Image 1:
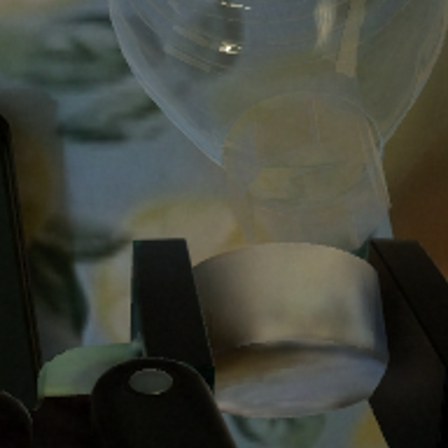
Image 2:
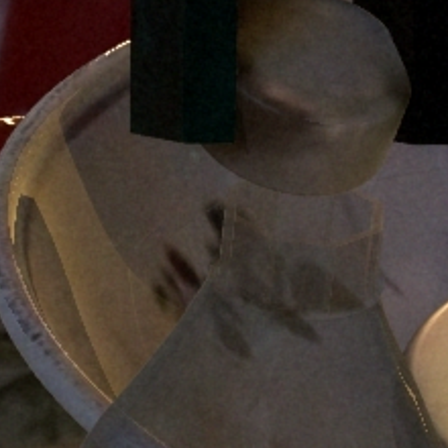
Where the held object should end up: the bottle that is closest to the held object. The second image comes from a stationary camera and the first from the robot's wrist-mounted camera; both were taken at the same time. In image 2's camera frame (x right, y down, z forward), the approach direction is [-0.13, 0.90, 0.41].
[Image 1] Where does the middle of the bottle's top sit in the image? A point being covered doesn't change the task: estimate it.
(309, 205)
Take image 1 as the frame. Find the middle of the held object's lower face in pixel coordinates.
(275, 286)
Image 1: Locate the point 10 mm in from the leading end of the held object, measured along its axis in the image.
(281, 355)
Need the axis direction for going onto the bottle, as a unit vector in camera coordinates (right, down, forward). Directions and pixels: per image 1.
[0.04, -0.63, 0.77]
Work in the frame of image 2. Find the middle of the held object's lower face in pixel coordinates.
(284, 127)
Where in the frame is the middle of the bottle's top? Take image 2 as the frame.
(304, 208)
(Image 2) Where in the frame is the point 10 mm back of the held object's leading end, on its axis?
(303, 72)
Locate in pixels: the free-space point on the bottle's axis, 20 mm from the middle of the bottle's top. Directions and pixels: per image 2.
(320, 74)
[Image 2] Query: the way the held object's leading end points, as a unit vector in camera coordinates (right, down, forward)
[-0.30, 0.72, 0.63]
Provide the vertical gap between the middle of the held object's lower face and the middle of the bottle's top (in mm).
13.8 mm
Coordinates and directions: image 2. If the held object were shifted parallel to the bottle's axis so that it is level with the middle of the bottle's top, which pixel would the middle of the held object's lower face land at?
(273, 219)
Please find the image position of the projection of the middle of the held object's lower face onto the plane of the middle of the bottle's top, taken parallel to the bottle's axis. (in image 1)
(268, 217)
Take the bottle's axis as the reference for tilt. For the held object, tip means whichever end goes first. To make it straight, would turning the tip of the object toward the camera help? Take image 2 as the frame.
Yes
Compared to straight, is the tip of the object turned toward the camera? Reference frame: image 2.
No
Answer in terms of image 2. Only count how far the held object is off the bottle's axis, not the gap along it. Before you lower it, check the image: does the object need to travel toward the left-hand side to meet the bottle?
No
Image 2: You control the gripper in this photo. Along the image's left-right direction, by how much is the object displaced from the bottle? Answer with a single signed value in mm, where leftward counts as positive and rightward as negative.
+4.0 mm
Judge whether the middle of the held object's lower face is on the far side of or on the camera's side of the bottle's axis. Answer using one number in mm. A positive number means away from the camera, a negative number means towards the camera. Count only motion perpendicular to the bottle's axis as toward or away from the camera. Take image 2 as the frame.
-4.7
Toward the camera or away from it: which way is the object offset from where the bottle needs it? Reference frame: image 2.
Toward
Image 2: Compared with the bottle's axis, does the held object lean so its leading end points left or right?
left
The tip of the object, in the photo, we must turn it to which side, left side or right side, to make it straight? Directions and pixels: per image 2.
right
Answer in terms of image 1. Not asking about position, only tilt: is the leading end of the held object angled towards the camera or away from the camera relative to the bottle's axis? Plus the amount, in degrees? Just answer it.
towards, 19 degrees
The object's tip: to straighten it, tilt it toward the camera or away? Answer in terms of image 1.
Away, by 19°.
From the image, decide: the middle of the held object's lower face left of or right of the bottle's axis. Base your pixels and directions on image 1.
left
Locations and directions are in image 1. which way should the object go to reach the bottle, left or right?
right
